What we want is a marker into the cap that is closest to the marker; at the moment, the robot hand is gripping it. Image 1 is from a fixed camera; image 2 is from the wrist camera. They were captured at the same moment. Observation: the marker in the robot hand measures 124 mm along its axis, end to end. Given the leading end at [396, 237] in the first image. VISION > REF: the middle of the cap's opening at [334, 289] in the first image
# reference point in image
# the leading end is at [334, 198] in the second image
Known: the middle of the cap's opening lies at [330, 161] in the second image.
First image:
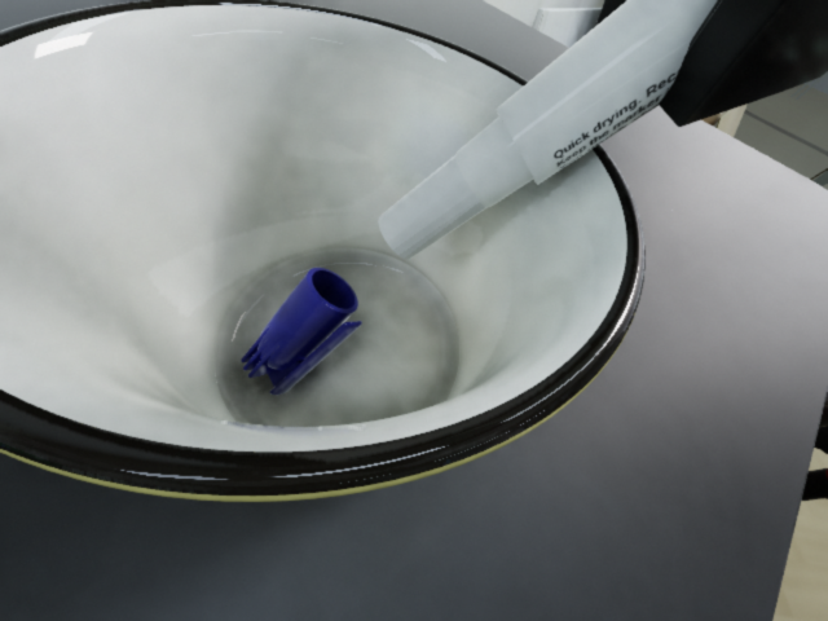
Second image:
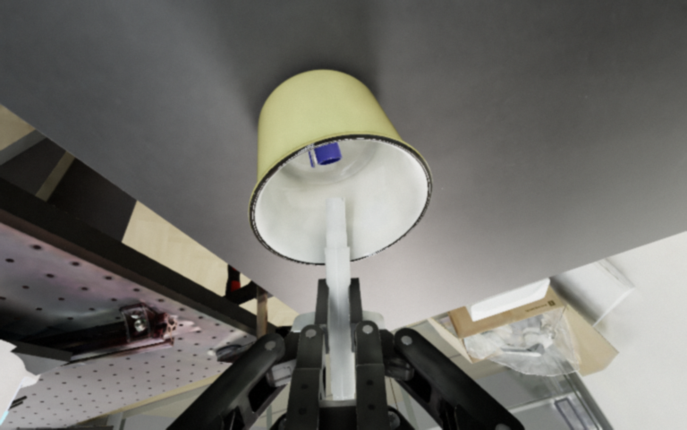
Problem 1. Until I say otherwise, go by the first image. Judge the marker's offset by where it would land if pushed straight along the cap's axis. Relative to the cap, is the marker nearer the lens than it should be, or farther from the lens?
Nearer
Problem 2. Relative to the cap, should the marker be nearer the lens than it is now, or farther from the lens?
Farther
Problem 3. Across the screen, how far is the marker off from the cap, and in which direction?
2.5 mm to the right
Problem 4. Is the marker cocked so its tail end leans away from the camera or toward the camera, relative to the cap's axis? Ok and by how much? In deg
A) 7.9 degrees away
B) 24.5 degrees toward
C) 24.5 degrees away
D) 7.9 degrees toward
D
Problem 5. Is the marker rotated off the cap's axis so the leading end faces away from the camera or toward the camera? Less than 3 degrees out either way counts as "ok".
away
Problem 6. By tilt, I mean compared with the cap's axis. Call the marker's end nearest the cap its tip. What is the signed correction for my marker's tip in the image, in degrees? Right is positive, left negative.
9.6°
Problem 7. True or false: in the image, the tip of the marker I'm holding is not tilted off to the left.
False
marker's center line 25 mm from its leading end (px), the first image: [493, 166]
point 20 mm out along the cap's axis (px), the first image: [382, 235]
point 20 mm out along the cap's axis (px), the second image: [338, 192]
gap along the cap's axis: 22.7 mm
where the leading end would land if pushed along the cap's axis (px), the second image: [325, 162]
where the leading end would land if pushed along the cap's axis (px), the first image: [339, 298]
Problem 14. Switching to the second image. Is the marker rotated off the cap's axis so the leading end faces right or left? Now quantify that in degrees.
right, 12.4 degrees
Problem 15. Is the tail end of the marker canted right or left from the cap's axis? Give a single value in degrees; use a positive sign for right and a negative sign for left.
-12.4
